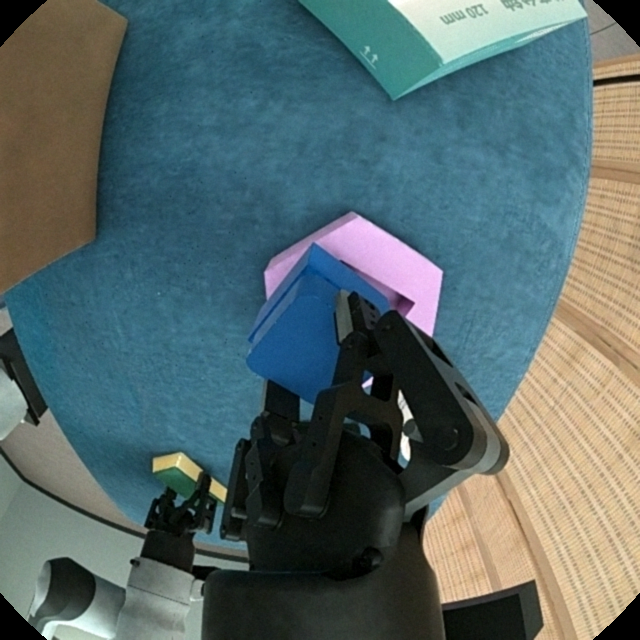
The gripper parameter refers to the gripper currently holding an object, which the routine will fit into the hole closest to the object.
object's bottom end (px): (322, 303)
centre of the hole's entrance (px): (355, 318)
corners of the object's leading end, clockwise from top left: (313, 241), (388, 298), (330, 354), (260, 309)
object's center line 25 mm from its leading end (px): (320, 323)
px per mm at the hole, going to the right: 1.3
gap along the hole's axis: 15.8 mm
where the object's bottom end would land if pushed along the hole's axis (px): (322, 295)
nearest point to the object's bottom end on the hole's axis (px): (358, 328)

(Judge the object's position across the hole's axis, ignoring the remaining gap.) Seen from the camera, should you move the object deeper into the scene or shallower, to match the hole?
Deeper

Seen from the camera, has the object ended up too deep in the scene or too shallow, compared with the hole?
Too shallow

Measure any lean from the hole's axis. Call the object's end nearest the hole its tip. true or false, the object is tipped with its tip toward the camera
true

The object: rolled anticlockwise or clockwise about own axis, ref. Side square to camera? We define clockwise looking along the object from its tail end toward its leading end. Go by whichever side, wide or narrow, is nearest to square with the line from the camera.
clockwise

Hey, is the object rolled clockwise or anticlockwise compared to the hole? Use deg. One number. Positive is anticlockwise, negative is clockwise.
-8

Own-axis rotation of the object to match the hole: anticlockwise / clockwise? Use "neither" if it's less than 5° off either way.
anticlockwise

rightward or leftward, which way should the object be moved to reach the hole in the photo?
rightward
